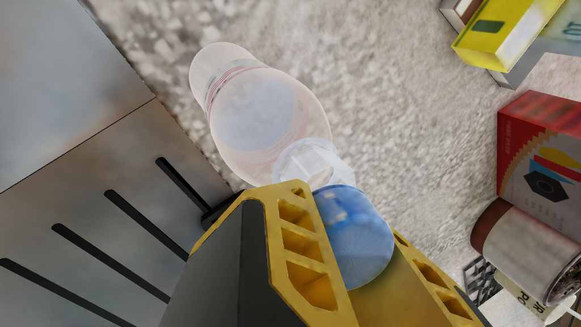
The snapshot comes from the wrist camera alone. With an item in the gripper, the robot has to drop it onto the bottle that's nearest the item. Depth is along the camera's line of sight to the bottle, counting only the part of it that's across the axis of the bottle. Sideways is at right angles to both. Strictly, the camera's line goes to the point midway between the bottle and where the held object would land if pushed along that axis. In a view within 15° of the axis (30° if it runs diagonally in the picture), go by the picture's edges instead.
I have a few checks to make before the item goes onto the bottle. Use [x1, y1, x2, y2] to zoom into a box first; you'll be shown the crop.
[220, 90, 400, 270]
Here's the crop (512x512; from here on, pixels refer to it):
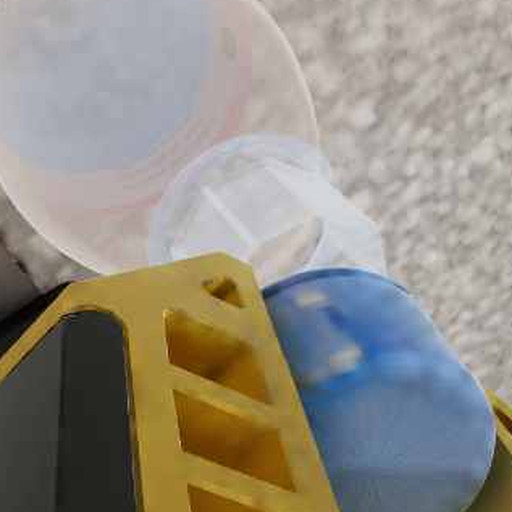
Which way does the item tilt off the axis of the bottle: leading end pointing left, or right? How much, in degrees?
6° right
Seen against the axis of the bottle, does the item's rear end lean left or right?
Left
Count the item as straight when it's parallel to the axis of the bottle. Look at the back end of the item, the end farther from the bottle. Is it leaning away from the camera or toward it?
Toward it
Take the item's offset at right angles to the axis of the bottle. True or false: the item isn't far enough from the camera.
False
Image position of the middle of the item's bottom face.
(316, 374)
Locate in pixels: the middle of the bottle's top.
(305, 296)
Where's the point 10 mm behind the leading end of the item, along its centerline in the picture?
(342, 423)
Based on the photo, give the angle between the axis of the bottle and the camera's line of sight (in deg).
45
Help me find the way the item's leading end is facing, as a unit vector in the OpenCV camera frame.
[-0.19, -0.41, 0.89]
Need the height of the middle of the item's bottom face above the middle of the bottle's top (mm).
8
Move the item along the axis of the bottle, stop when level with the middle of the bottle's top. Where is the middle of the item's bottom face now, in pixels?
(288, 340)
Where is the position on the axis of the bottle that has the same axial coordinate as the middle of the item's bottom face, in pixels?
(334, 328)
